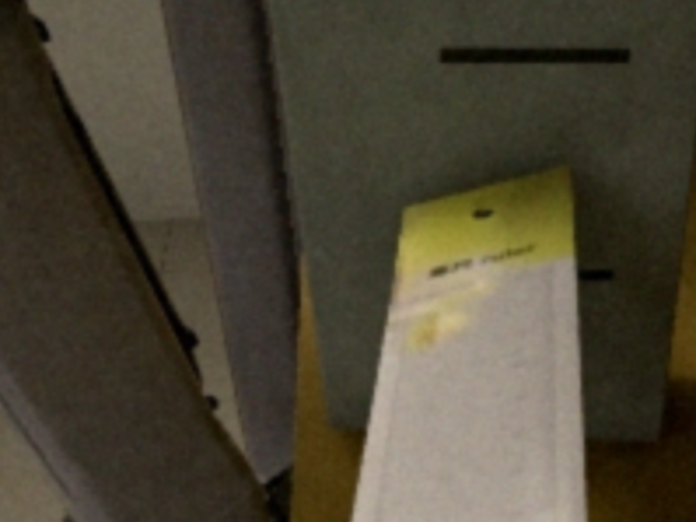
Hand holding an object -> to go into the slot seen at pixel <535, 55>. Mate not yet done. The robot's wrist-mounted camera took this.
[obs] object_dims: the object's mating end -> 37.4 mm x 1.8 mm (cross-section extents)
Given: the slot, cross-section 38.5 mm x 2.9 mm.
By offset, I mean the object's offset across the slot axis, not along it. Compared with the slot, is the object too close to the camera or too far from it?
Too far
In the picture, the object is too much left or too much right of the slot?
Too much left
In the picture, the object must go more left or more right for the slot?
More right
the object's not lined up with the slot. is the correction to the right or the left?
to the right
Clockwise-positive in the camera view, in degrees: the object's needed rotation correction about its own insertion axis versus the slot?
15°
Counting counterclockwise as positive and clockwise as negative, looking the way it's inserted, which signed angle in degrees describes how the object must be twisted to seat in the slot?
-15°
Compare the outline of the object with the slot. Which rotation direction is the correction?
Clockwise
